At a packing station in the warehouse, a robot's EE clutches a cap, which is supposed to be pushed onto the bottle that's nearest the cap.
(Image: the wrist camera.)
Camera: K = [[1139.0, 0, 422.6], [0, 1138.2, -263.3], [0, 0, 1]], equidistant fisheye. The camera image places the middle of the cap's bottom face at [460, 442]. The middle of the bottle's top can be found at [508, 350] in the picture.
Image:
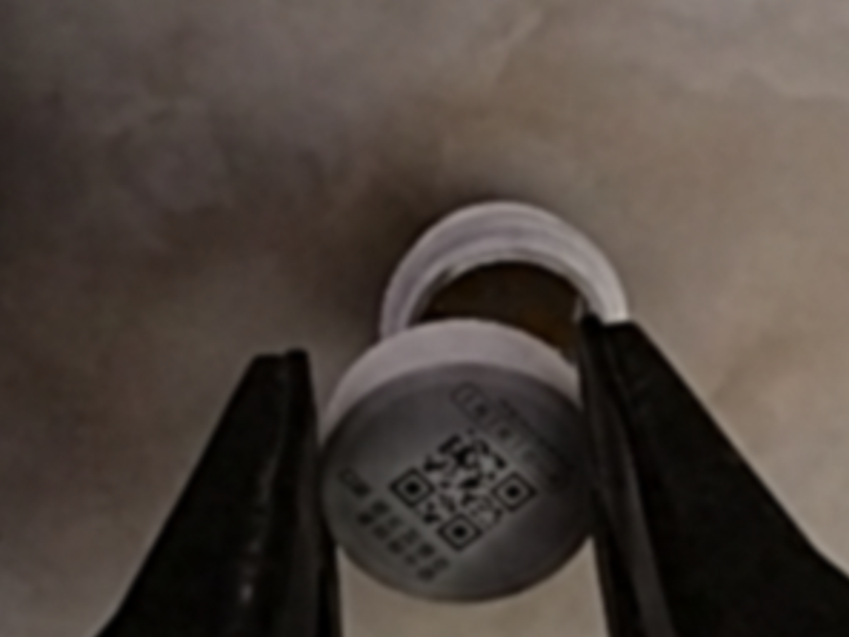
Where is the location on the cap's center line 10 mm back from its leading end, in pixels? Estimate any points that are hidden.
[462, 484]

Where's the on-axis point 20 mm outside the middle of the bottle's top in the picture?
[513, 384]

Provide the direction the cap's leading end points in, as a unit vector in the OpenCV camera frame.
[0.01, 0.22, 0.98]

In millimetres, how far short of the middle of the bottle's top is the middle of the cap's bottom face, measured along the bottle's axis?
Hard to tell from nearly end-on: roughly 0 to 13 mm. A side view would settle it.

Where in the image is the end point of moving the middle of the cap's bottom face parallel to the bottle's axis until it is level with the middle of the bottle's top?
[462, 422]

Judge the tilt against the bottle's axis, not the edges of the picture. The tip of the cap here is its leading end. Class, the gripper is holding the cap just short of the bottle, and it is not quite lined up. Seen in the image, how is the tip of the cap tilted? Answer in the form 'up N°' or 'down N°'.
up 9°

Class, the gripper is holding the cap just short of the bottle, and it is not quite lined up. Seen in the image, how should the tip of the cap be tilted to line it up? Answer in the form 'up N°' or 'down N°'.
down 9°

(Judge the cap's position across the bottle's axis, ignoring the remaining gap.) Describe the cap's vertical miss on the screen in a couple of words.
Too far down

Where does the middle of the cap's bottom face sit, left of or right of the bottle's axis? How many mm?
5 mm left

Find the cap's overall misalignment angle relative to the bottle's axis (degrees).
9
